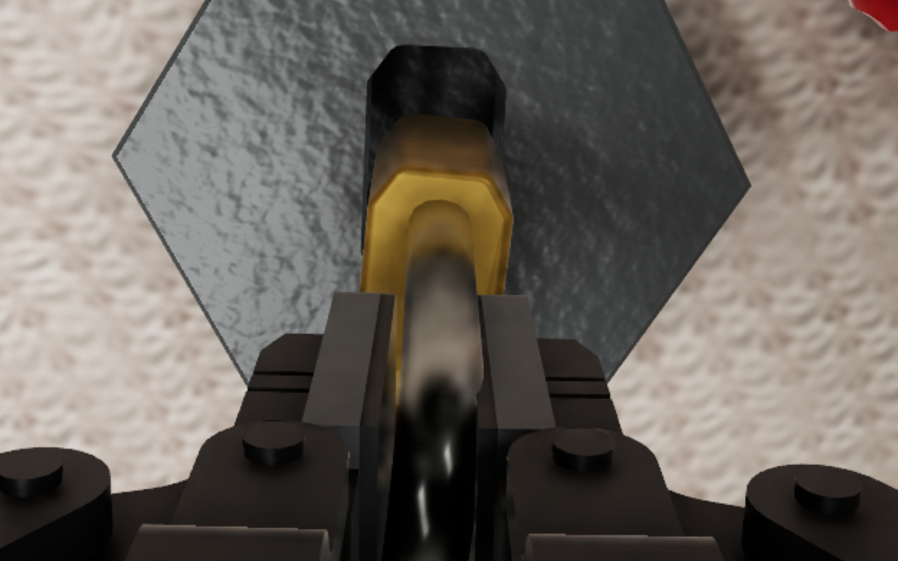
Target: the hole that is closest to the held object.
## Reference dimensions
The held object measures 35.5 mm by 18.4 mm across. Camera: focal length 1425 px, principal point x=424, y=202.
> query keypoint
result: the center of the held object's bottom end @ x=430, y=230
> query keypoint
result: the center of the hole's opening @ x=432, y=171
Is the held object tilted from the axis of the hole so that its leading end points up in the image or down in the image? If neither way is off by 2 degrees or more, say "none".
none
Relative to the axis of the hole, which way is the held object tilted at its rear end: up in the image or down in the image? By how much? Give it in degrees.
Down, 1.2 degrees
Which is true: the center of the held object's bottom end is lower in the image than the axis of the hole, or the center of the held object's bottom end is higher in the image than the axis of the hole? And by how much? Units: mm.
Lower, 8.4 mm
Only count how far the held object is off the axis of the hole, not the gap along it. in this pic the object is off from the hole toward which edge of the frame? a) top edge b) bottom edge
b
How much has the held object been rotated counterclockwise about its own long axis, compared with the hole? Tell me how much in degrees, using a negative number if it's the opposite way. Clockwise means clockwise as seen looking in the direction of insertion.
-3.4
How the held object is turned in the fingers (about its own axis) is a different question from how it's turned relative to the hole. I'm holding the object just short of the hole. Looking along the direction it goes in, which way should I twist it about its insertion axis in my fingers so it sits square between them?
Counterclockwise
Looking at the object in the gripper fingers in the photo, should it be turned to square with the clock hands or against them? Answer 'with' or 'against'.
against
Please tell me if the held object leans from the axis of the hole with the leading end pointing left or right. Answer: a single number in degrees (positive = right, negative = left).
0.3
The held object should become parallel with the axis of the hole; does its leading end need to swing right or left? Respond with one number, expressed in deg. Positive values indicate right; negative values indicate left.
-0.3
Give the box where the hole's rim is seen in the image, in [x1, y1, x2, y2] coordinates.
[361, 45, 505, 292]
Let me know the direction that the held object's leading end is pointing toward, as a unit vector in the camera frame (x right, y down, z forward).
[0.00, -0.28, 0.96]
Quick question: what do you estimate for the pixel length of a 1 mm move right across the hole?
6.7
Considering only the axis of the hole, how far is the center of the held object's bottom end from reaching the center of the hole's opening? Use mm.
Unclear when looking along the axis: roughly 0 to 10 mm. A side view would settle it.
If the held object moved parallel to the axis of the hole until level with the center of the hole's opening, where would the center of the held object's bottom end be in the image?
x=430, y=226
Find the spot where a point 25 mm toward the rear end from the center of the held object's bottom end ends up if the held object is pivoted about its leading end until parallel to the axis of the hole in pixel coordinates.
x=431, y=283
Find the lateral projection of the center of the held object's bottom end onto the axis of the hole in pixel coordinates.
x=432, y=175
